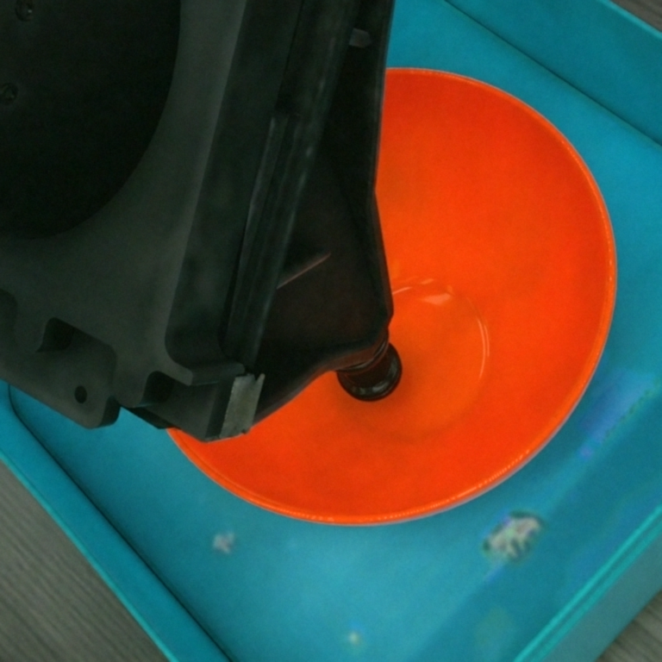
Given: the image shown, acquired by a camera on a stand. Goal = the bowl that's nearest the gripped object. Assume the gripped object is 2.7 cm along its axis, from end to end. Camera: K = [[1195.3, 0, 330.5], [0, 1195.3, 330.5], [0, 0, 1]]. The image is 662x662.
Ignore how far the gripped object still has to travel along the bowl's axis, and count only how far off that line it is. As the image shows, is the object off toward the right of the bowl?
No
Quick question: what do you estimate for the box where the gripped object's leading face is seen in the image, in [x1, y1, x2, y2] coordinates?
[315, 306, 390, 376]
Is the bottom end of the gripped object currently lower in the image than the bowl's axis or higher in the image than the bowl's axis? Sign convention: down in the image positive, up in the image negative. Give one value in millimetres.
16
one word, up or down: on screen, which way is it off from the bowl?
down
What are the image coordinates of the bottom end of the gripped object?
(352, 340)
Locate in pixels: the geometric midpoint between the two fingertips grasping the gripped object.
(359, 269)
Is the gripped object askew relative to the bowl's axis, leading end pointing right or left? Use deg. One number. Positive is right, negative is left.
-1.4
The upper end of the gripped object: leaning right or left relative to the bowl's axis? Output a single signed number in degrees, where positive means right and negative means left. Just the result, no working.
1.4
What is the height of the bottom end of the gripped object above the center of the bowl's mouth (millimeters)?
1 mm
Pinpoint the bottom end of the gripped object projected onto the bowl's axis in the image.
(361, 276)
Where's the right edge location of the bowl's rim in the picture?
(608, 250)
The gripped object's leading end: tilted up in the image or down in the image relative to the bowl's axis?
Down
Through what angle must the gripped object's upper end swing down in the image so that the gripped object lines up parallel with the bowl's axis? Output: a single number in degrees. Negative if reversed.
4.1
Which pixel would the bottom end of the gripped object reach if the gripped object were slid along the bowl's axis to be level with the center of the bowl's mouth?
(353, 342)
